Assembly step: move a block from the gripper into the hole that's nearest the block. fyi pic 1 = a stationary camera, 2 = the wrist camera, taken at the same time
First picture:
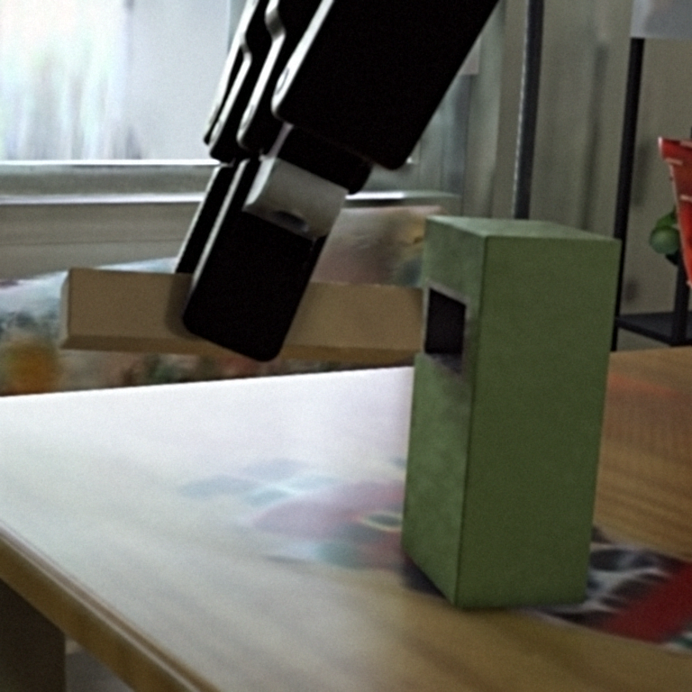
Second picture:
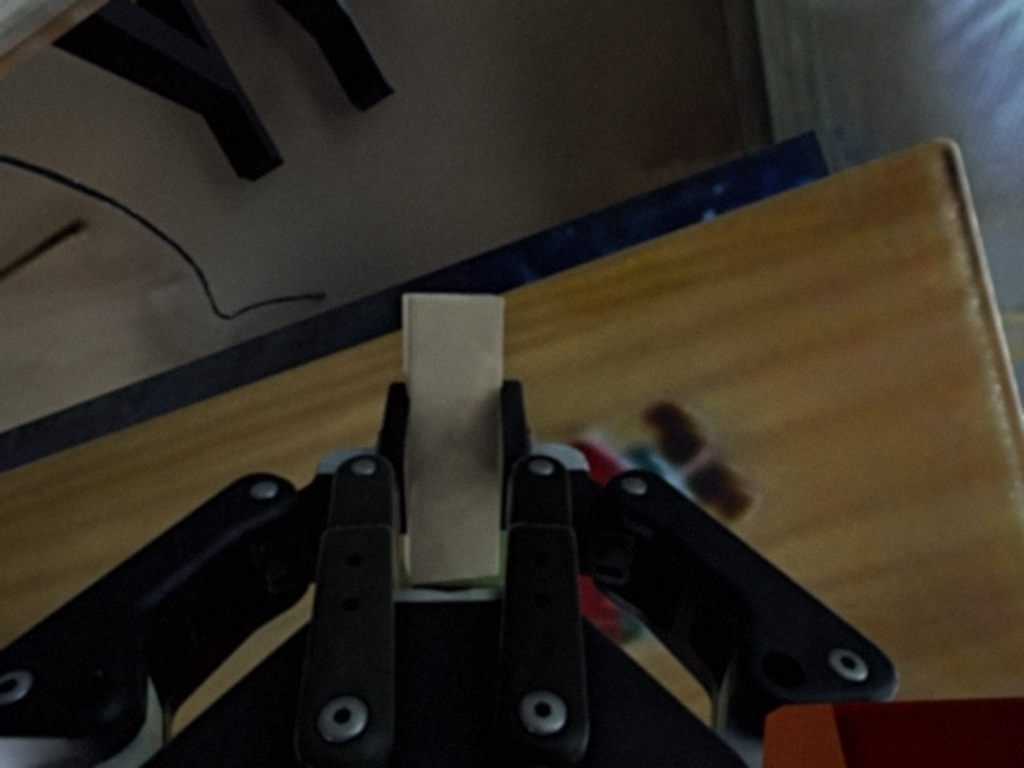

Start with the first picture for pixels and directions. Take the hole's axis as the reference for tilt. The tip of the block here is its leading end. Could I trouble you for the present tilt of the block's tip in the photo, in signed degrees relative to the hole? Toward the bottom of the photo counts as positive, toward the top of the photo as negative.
+1.6°
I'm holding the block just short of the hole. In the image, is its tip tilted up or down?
Down
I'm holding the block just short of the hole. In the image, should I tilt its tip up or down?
Up
